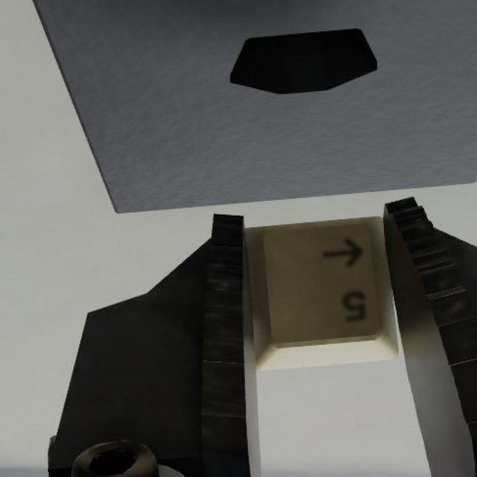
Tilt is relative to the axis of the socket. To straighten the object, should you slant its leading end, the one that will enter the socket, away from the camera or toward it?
away
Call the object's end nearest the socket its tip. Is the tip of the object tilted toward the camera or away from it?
toward
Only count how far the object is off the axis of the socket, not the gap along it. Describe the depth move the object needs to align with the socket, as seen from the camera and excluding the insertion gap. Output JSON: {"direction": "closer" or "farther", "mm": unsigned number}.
{"direction": "farther", "mm": 1}
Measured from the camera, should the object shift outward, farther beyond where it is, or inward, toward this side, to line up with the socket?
Outward
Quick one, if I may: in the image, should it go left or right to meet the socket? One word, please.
right
